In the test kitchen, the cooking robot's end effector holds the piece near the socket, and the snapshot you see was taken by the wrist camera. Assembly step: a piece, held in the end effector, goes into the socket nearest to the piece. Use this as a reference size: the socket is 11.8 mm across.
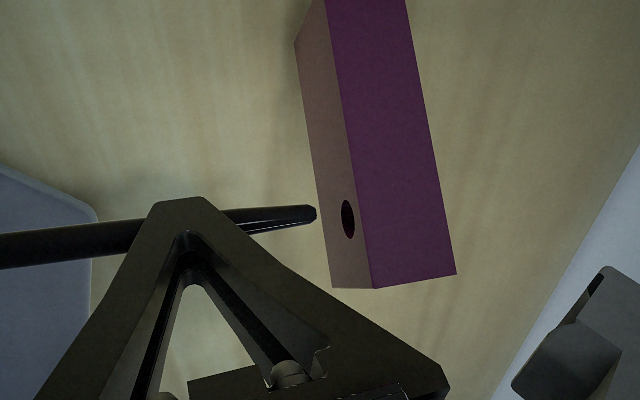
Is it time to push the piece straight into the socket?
Not yet. Move the piece 3.0 mm down in the image and 4.1 mm away from the camera. Then guide it straight in.
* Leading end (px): [315, 213]
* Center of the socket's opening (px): [347, 219]
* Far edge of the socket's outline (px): [341, 219]
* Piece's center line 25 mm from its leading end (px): [227, 223]
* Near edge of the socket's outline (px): [354, 218]
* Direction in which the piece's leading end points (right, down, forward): [0.96, -0.11, 0.27]
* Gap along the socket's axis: 10.9 mm
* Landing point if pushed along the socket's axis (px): [350, 208]
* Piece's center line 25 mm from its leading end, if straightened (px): [227, 224]
